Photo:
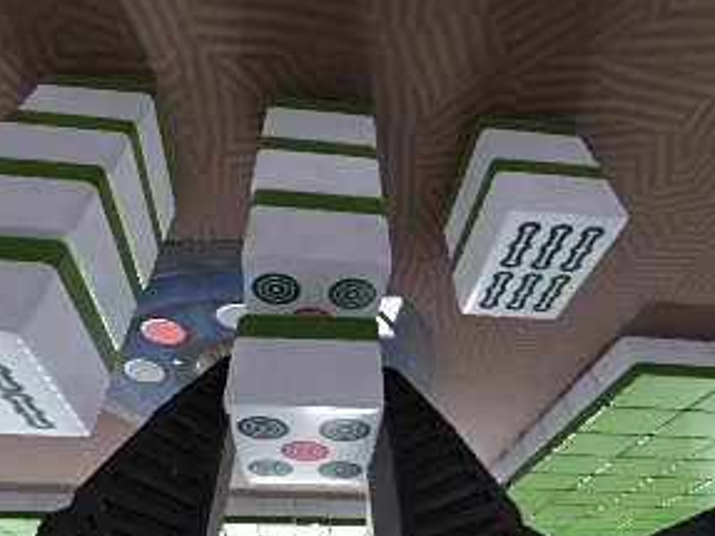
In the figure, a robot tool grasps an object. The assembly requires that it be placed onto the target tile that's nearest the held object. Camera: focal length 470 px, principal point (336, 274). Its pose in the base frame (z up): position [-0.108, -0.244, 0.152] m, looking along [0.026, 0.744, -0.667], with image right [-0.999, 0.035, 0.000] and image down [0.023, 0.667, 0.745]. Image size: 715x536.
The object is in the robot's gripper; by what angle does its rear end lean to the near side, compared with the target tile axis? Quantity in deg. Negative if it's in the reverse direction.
0.8
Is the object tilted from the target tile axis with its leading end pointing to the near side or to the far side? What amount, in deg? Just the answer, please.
0.8 degrees to the far side
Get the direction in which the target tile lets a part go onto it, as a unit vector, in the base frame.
[0.00, 0.00, -1.00]
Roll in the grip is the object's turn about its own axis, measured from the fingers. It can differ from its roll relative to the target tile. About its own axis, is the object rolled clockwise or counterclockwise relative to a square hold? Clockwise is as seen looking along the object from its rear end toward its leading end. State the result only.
counterclockwise
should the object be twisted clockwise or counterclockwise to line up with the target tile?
clockwise
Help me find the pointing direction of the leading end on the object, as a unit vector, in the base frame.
[-0.01, 0.02, -1.00]
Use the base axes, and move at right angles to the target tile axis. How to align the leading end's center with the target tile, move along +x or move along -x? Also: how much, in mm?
1.6 mm -x
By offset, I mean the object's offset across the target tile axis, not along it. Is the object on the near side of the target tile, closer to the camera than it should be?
No
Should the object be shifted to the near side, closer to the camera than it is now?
Yes
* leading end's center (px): (309, 365)
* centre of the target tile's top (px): (311, 321)
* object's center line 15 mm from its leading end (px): (307, 414)
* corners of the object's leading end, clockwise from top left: (237, 310), (380, 315), (364, 407), (255, 404)
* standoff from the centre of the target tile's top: 4.1 mm
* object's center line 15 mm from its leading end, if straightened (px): (307, 414)
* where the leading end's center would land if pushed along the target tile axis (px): (310, 353)
